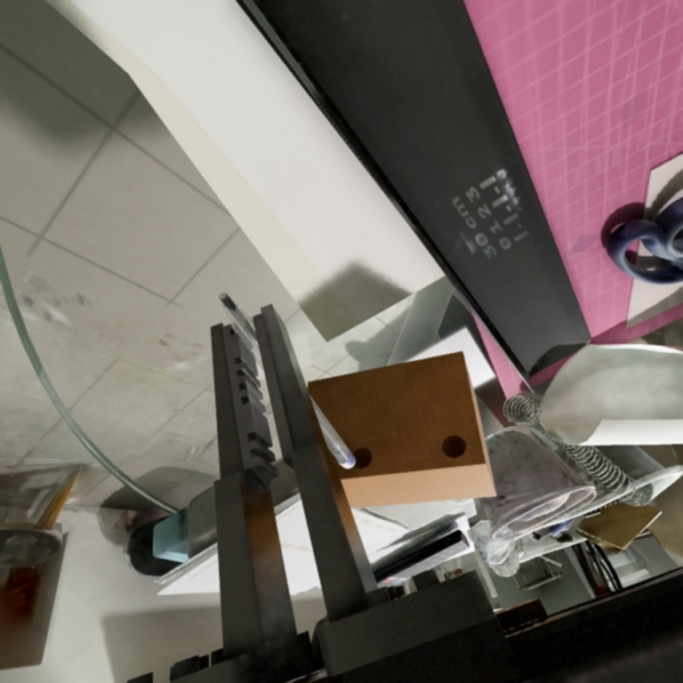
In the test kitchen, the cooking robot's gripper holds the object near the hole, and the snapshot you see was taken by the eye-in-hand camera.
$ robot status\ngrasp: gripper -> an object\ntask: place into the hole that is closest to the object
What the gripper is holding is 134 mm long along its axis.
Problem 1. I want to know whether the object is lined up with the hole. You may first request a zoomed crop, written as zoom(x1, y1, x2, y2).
zoom(310, 410, 410, 510)
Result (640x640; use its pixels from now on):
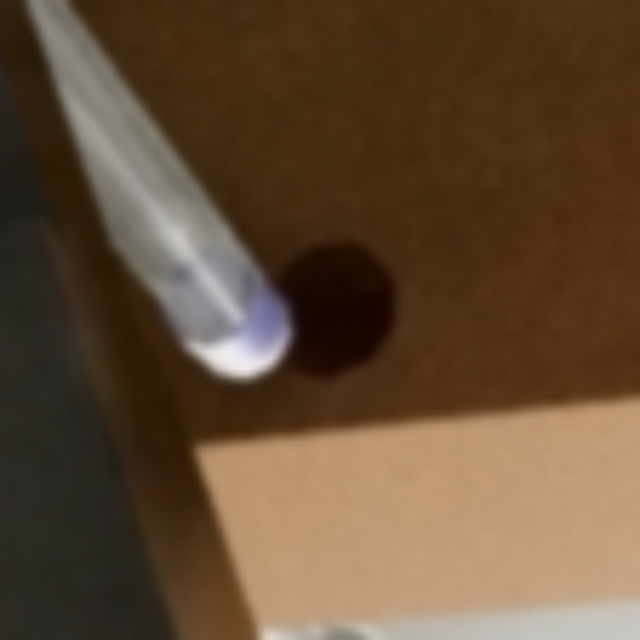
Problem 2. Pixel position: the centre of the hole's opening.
[329, 310]
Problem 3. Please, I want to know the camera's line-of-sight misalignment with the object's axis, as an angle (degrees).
22
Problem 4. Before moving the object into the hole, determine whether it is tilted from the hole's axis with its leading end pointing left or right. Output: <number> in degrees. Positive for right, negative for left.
-8
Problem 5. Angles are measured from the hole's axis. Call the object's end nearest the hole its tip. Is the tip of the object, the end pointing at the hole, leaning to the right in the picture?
No
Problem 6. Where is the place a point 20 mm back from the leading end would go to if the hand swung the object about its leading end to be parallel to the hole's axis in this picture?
[147, 246]
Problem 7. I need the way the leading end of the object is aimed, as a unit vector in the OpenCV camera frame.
[0.26, 0.55, 0.79]
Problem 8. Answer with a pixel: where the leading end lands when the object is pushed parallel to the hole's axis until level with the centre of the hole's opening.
[296, 374]
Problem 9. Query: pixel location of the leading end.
[244, 329]
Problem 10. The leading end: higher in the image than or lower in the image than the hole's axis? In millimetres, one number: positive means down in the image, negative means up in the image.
5.1
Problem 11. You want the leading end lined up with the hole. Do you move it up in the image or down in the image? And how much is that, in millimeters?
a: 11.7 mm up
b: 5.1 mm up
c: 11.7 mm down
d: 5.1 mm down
b
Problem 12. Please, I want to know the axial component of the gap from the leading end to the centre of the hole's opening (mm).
12.1
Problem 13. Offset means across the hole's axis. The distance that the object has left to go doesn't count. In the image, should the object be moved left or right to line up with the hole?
Right
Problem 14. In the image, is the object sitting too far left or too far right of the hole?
Left
